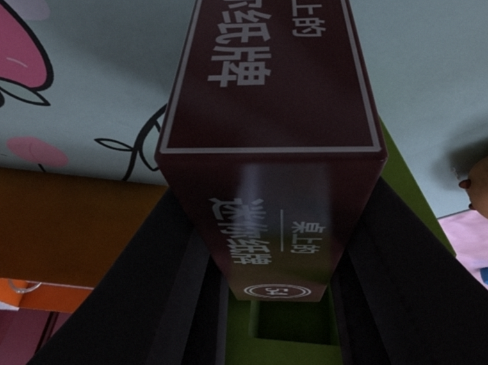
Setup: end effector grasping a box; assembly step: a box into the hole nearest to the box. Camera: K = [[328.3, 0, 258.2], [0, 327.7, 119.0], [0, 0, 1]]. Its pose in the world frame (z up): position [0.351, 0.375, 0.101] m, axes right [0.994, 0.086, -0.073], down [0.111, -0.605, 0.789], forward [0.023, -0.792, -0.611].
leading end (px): (277,213)
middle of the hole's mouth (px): (298,243)
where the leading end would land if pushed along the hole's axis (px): (277,226)
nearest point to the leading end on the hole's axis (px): (300,231)
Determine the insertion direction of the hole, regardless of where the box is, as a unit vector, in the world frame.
[0.14, -0.99, 0.00]
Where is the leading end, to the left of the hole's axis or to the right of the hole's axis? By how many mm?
left, 6.1 mm
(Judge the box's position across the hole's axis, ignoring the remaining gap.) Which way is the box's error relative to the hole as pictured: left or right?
Left
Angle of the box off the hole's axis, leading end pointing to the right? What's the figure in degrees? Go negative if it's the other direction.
0
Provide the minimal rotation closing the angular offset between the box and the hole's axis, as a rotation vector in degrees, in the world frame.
[0, 0, 0]
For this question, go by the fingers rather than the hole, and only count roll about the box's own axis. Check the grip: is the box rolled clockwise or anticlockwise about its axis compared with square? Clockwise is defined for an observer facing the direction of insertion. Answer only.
clockwise
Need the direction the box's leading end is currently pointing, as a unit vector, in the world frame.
[0.15, -0.99, 0.00]
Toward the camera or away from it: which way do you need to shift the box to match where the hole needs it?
Toward
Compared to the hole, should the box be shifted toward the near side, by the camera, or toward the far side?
Toward the near side, 4.2 mm.
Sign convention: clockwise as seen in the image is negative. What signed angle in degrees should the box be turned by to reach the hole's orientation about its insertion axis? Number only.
-3
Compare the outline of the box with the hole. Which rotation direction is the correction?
Clockwise
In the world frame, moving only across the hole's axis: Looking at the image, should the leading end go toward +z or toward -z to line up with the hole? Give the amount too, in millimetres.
+z, 4.3 mm
